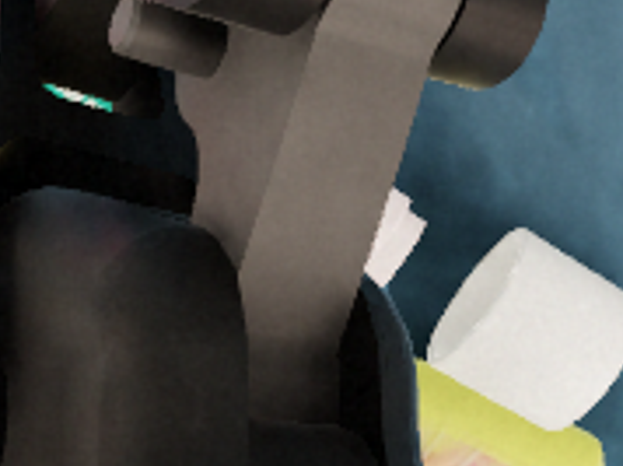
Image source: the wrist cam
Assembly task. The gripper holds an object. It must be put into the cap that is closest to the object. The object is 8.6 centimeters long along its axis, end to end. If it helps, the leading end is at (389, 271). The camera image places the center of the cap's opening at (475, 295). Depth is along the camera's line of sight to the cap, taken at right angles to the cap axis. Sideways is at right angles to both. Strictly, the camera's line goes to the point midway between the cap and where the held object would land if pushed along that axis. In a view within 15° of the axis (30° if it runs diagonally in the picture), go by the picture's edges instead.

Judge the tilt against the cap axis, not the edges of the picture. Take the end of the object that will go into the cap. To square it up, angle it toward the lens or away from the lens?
Away from the lens
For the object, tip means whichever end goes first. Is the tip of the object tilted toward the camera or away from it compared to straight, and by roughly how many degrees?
Toward the camera, 5°
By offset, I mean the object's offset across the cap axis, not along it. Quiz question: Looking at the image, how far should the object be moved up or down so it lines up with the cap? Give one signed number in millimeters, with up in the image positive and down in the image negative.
+4.0 mm
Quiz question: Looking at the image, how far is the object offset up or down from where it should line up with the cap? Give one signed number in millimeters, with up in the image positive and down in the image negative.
-4.0 mm
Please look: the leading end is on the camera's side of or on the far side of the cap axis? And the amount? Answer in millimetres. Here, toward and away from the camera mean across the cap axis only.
Can't tell exactly from this view: probably between 8.0 mm to the camera's side and 3.0 mm to the far side. I'd look again from closer, or from another side.
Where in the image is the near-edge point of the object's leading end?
(393, 275)
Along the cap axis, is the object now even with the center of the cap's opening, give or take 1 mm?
no
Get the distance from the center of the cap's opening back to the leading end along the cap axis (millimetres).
14.6
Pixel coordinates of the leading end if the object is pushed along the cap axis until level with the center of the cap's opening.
(465, 319)
